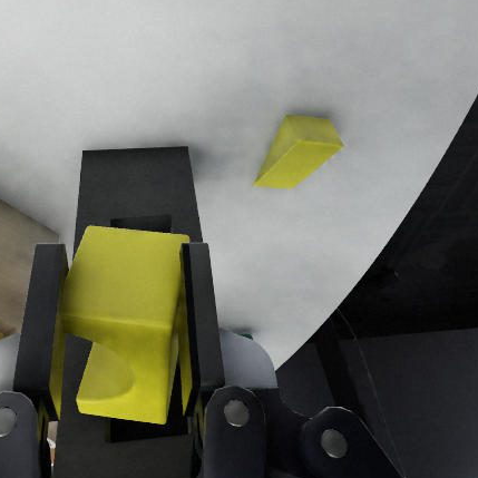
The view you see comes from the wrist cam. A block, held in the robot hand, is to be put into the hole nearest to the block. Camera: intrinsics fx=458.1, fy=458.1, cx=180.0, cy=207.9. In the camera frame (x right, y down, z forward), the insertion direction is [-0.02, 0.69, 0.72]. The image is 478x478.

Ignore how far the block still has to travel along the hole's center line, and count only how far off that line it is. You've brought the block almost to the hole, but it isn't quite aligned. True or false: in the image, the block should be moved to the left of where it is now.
False

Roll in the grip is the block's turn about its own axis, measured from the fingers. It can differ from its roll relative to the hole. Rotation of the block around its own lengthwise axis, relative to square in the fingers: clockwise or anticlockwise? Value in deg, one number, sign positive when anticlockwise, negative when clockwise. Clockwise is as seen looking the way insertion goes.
-13

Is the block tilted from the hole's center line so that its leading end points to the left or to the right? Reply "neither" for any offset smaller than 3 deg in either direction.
neither

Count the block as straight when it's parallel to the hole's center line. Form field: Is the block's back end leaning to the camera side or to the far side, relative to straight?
The back end leans 2° to the far side.

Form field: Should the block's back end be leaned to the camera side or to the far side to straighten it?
The back end should be leaned 2° to the camera side.

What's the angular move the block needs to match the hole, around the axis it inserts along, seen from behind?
13 degrees counterclockwise
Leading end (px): (132, 375)
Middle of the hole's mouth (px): (147, 393)
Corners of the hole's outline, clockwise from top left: (106, 355), (184, 349), (193, 435), (104, 443)
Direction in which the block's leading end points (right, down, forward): [-0.03, 0.71, 0.70]
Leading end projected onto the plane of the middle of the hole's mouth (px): (135, 396)
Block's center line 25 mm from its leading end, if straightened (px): (128, 341)
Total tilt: 2 deg
